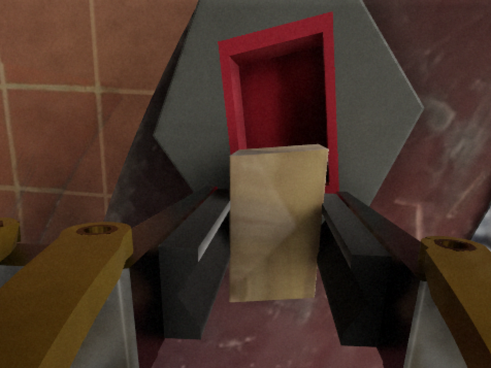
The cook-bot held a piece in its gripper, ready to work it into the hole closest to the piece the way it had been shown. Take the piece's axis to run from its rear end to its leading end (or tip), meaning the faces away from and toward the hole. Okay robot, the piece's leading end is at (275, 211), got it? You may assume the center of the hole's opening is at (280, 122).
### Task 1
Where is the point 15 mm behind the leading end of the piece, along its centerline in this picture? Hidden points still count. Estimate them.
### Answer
(275, 221)
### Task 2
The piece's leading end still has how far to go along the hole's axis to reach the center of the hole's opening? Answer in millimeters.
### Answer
Unclear from nearly end-on: about 4 to 19 mm. A look from the side would help.
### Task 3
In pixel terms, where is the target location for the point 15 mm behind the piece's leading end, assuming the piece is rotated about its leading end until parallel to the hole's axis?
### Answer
(270, 218)
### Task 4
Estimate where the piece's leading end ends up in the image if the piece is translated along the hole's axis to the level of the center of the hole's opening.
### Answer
(277, 208)
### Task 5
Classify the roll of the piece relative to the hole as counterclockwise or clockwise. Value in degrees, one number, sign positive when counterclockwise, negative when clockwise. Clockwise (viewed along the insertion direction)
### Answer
-7.7
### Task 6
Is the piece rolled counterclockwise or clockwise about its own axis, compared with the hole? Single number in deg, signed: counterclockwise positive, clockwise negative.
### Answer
-7.7
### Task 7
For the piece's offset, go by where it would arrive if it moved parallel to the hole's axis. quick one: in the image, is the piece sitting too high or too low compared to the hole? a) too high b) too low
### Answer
b
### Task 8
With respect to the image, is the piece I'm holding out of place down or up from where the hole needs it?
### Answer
down
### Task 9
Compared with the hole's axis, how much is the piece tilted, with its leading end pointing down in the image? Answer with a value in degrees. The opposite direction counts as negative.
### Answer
-4.3
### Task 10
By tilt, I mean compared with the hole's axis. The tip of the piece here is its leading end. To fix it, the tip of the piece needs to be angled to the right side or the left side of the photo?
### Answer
It needs to be angled to the right side.
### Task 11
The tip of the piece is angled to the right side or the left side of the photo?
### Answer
It is angled to the left side.
